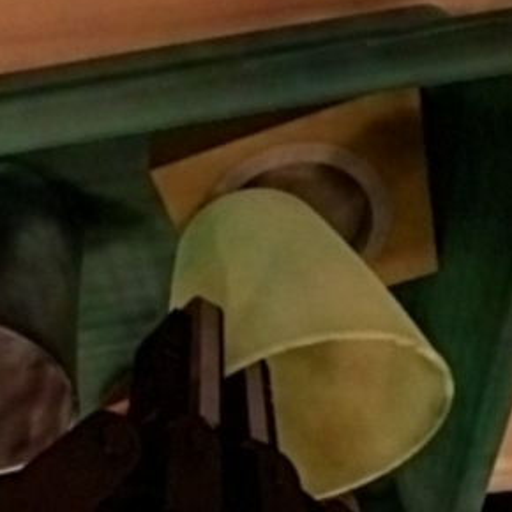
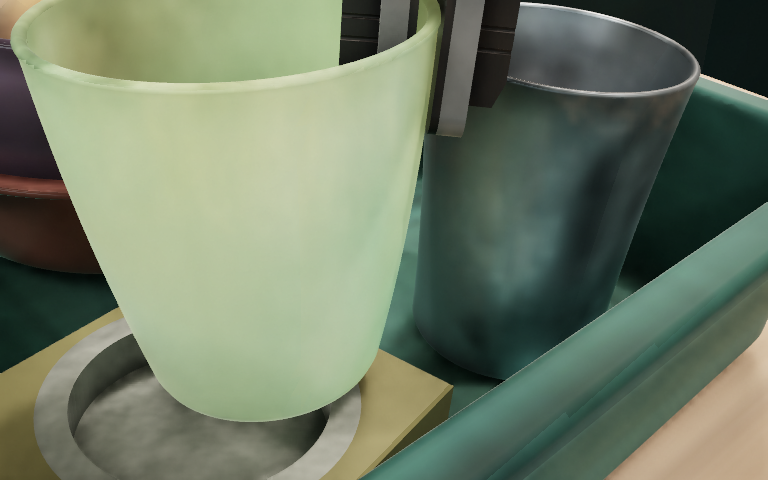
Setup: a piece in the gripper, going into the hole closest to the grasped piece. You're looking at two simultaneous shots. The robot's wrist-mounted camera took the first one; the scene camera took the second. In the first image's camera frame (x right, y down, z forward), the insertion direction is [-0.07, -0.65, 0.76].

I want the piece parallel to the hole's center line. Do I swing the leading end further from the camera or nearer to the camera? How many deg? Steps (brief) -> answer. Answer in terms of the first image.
Leading end at [248, 247]
50 mm back along its center line: [281, 346]
If it were straight, that would be at [267, 341]
The difference has a component of 9.3 px further from the camera
At about 2.28 px/mm, that's 9.3 / 2.28 = 4.1 mm
Its back end leans asin(4.1 / 50) = 5° that way, so its leading end points nearer to the camera
Answer: Further, 5 deg
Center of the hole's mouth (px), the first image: [295, 232]
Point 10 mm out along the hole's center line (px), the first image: [300, 248]
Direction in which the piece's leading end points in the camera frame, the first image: [-0.16, -0.68, 0.71]
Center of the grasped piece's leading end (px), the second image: [267, 348]
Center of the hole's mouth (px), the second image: [203, 394]
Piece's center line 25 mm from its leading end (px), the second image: [258, 261]
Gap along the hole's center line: 4.7 mm
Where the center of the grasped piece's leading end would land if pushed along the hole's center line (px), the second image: [267, 363]
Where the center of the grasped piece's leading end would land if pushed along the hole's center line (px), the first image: [246, 239]
